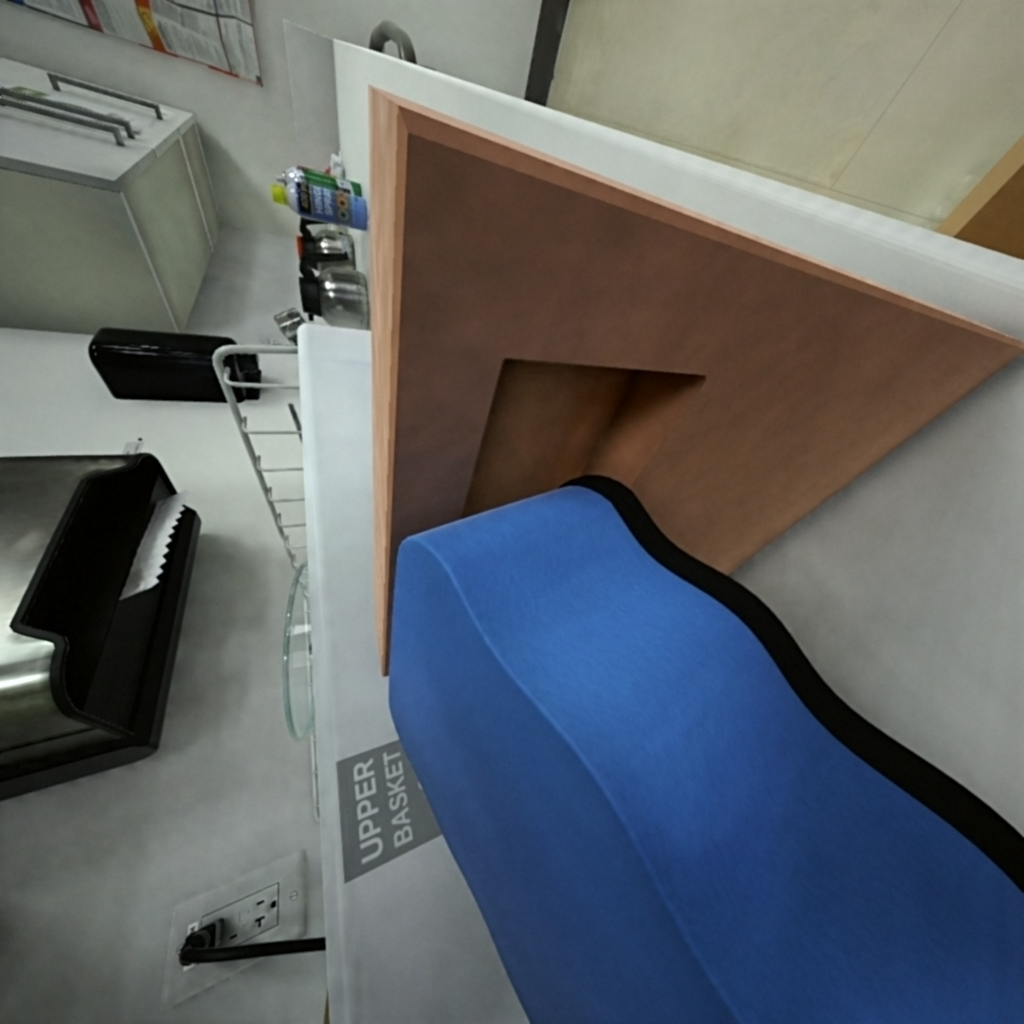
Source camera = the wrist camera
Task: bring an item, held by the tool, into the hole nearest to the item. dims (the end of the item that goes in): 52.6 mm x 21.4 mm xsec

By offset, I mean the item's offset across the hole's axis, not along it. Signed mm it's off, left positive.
14 mm
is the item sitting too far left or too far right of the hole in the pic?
too far left
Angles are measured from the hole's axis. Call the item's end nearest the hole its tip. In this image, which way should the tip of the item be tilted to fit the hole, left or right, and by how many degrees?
Right, 16 degrees
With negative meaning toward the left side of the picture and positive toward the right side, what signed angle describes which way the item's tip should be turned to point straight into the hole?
+16°
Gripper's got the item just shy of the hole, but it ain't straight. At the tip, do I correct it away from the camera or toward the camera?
Away
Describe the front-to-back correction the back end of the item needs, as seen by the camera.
Leaning toward the camera
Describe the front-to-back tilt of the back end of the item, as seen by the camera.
Leaning away from the camera
